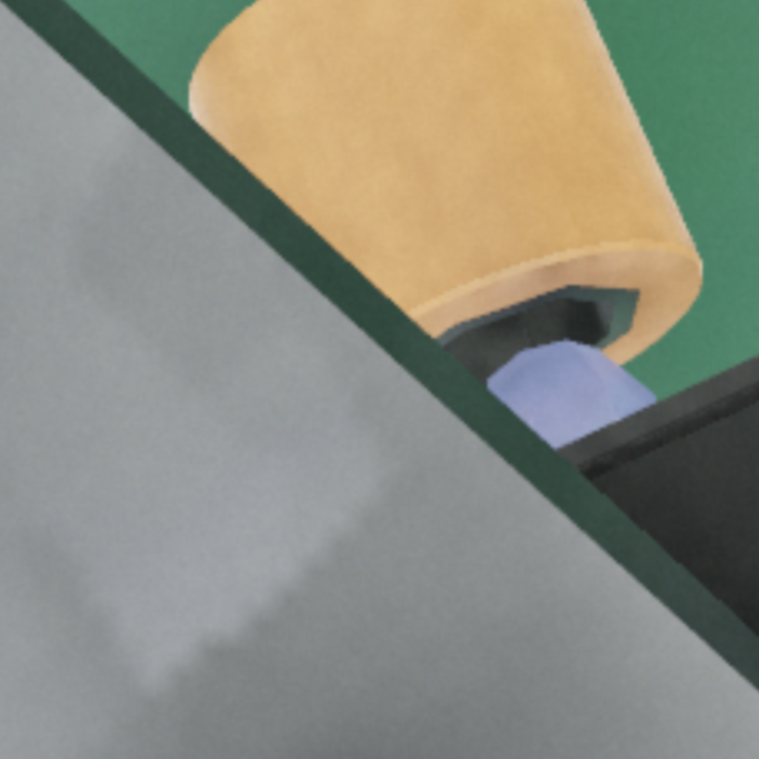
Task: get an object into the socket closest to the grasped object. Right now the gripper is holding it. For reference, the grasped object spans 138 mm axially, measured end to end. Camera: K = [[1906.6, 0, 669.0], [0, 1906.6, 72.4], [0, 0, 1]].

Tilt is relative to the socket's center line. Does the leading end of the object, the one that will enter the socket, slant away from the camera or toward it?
away
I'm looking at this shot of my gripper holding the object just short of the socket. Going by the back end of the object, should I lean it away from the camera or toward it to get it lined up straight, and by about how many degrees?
Away from the camera, 14°
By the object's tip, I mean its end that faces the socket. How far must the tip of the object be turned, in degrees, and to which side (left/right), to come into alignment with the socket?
3 degrees, left
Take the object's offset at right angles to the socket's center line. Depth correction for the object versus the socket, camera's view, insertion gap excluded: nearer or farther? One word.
nearer
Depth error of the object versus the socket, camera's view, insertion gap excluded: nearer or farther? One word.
farther
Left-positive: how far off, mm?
-2.2 mm
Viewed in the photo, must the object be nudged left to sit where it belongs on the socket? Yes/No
Yes
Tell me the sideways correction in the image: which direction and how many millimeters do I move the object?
Left, 2.2 mm
